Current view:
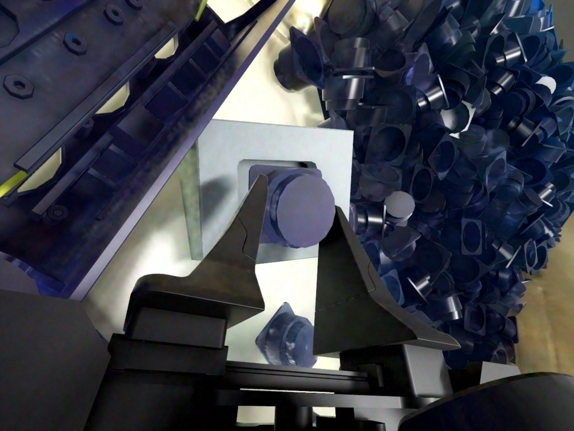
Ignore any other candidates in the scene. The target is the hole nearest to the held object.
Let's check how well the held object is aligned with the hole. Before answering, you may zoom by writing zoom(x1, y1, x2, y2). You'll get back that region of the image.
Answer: zoom(170, 90, 360, 280)
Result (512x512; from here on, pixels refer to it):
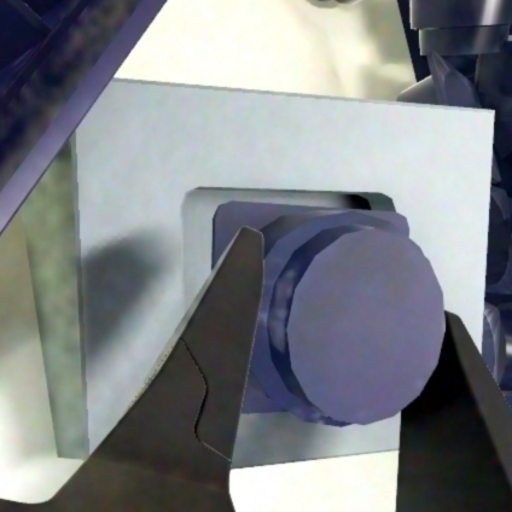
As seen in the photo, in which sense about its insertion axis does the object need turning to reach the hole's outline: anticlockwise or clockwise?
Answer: anticlockwise
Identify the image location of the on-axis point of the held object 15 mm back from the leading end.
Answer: (337, 318)
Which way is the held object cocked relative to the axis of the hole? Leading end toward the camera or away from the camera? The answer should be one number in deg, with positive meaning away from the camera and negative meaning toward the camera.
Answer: -1
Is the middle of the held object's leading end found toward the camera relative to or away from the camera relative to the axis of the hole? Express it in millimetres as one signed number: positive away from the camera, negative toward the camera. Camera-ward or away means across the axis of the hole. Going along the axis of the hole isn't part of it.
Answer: 2.1
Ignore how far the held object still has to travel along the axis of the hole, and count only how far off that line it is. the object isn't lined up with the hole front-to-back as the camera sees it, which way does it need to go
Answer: forward, toward the camera
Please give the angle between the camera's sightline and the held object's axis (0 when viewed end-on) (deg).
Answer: 22°
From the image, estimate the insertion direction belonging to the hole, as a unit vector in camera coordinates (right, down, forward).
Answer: [-0.35, -0.16, 0.92]
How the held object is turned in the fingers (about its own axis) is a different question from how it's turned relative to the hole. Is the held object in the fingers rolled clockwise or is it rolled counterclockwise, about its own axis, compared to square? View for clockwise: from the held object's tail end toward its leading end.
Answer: counterclockwise
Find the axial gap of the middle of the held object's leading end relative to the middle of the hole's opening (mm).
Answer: 5.0 mm
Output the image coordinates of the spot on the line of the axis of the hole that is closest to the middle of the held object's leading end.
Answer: (301, 305)
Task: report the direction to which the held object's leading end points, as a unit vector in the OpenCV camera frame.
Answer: [-0.37, -0.15, 0.92]
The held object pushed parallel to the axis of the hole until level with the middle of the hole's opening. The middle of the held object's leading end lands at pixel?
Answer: (302, 306)
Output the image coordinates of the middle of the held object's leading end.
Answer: (309, 309)
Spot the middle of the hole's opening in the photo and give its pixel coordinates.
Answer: (293, 303)
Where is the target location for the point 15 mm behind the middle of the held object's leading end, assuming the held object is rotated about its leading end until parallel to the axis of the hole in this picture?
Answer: (336, 318)
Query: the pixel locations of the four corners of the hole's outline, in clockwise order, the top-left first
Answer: (179, 185), (396, 193), (389, 402), (184, 420)
